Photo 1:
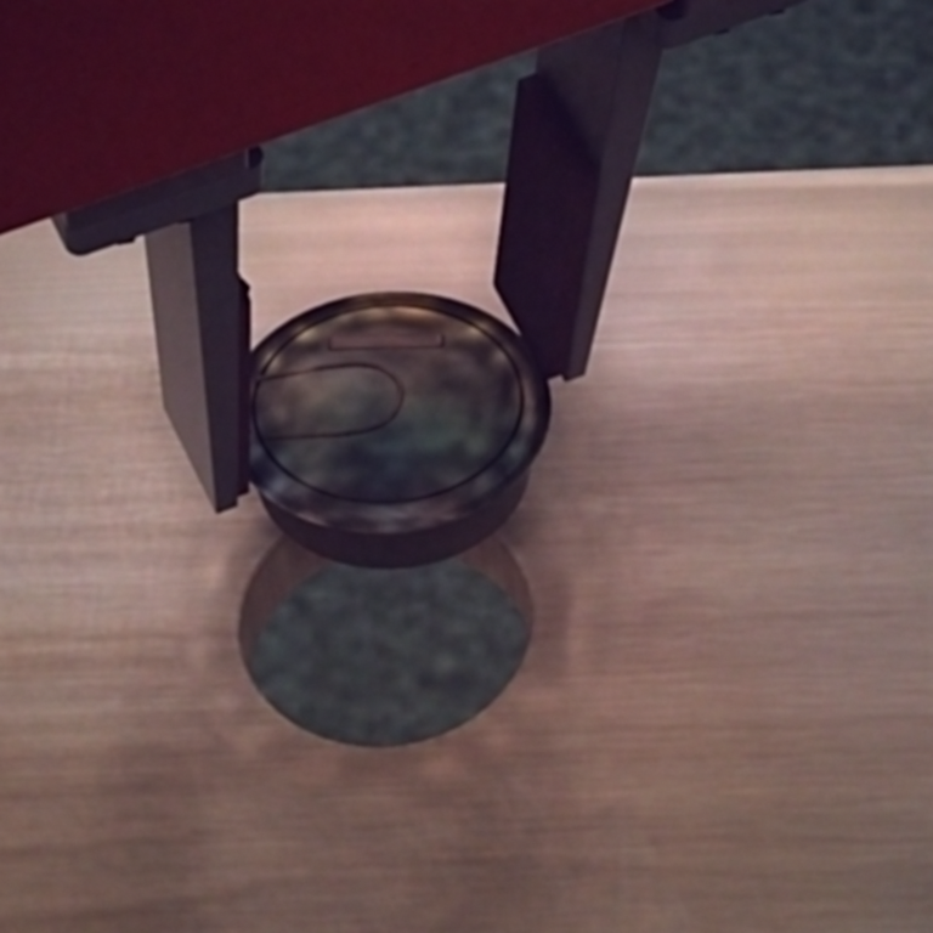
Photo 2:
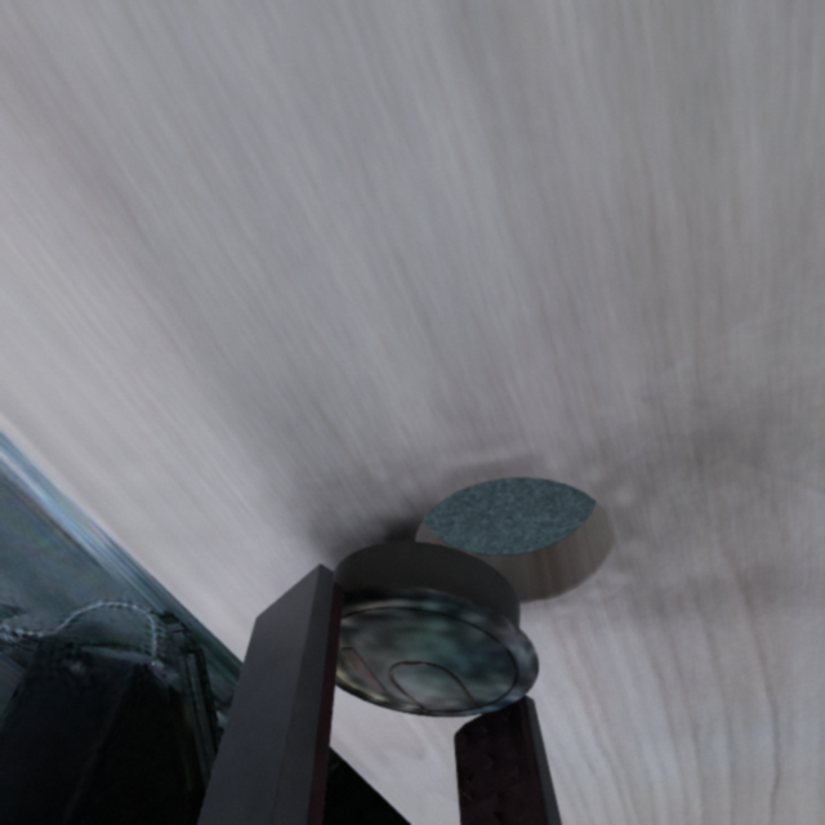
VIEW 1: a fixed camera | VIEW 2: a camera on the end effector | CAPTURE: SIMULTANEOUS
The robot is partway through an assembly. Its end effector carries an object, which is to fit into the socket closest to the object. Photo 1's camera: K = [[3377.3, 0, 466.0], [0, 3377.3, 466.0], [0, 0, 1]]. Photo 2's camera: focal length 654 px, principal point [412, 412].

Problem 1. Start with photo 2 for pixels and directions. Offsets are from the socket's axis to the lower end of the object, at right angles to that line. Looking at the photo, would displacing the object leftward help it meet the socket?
No
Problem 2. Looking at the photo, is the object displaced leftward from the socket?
Yes
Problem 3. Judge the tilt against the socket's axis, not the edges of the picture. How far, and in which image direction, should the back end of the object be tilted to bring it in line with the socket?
8° to the right
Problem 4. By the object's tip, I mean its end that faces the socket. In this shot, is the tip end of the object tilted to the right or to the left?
It's tilted to the right.
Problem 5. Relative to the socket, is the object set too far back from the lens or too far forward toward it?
Too far back from the lens, 4 mm.
